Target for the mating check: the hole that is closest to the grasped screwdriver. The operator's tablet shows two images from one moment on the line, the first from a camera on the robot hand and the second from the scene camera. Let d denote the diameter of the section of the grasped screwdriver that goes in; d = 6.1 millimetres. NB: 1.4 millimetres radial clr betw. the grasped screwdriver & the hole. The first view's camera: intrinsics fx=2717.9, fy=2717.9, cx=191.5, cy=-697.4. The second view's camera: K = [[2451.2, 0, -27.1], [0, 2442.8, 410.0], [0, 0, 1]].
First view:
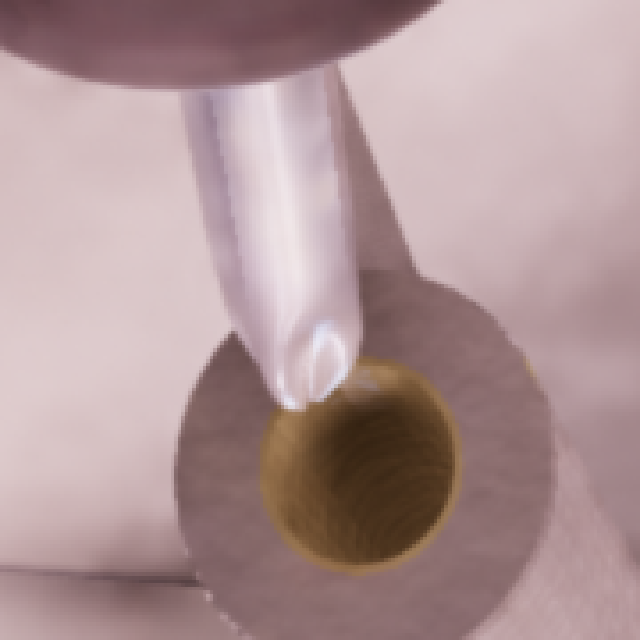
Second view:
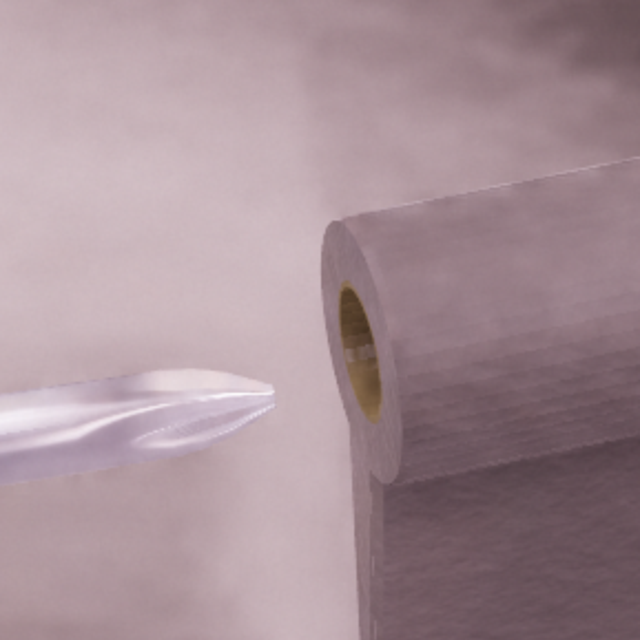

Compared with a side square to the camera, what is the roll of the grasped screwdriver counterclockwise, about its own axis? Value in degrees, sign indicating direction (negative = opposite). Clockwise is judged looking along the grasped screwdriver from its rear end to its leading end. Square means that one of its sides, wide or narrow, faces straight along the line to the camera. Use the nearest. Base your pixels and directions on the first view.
+20

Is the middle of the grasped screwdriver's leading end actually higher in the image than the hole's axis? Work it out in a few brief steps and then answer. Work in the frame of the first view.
Leading end at (305, 394), hole at (359, 462)
Gap along the axis ≈ 6.1 mm
Pushed straight in, it lands at (334, 433)
Its miss has a component of 30.7 px toward the top of the picture
Scale that way ≈ 22.55 px/mm
Offset = 30.7 / 22.55 = 1.4 mm
=> yes

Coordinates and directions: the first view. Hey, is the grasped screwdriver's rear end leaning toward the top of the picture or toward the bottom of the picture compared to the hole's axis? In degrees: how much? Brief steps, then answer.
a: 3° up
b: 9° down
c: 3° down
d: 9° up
Leading end at (305, 394)
20 mm back along its center line: (267, 155)
If it were straight, that would be at (188, 239)
The difference has a component of 80.7 px toward the top of the picture
At about 24.88 px/mm, that's 80.7 / 24.88 = 3.2 mm
Its rear end leans asin(3.2 / 20) = 9° that way, so its leading end points toward the bottom of the picture
=> d
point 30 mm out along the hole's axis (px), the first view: (190, 236)
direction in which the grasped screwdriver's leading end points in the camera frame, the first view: [0.10, 0.74, 0.66]
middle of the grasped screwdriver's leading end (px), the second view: (274, 396)
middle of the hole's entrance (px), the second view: (359, 352)
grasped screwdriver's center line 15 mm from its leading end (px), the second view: (50, 432)
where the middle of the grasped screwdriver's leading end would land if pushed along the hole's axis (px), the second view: (363, 378)
